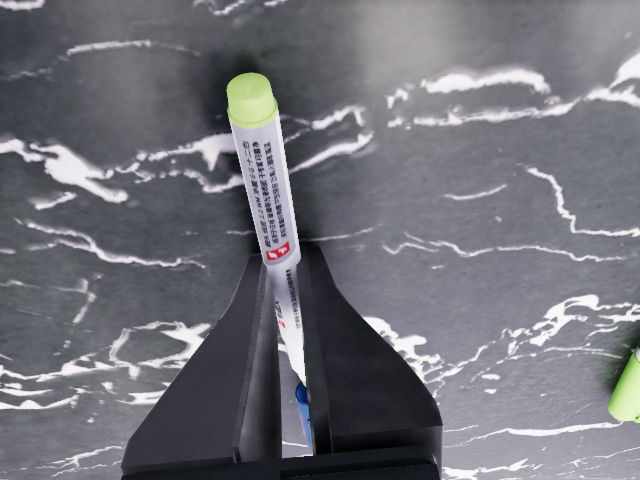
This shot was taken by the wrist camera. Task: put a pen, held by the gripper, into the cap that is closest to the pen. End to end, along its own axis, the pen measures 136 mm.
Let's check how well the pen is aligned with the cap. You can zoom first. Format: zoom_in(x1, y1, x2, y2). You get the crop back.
zoom_in(250, 330, 350, 430)
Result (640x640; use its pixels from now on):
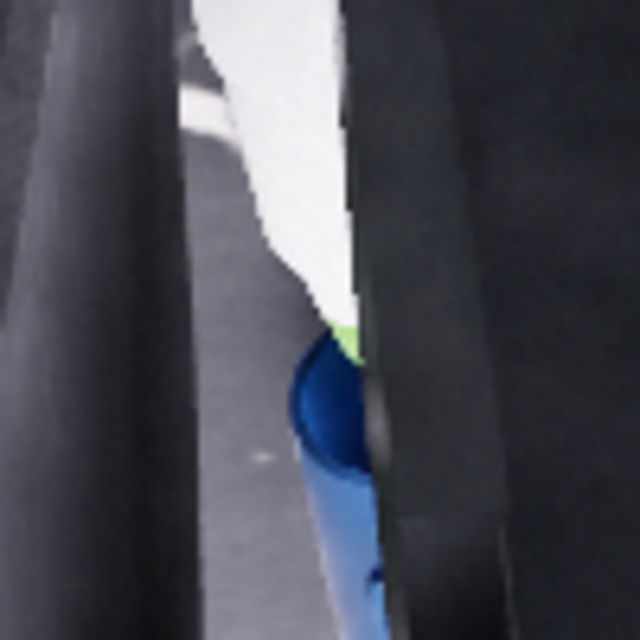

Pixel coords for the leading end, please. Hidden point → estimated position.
(366, 356)

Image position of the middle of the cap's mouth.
(386, 395)

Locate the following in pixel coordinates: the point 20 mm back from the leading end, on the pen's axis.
(331, 181)

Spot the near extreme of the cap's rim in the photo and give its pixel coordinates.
(404, 471)

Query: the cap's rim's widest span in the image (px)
171 px

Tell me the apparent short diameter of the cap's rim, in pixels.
152 px

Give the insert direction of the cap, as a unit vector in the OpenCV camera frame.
[0.09, 0.62, 0.78]

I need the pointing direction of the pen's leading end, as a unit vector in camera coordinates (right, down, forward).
[0.08, 0.61, 0.79]

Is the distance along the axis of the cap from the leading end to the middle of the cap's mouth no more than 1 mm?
yes

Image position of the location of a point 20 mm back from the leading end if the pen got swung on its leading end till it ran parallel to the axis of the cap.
(324, 173)

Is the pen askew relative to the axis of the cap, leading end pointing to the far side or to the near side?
far side

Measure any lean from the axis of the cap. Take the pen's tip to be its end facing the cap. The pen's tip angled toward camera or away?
away

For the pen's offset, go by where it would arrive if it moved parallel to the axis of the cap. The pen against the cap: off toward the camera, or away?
away

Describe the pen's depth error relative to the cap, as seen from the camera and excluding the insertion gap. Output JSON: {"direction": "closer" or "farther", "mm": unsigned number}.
{"direction": "farther", "mm": 2.5}
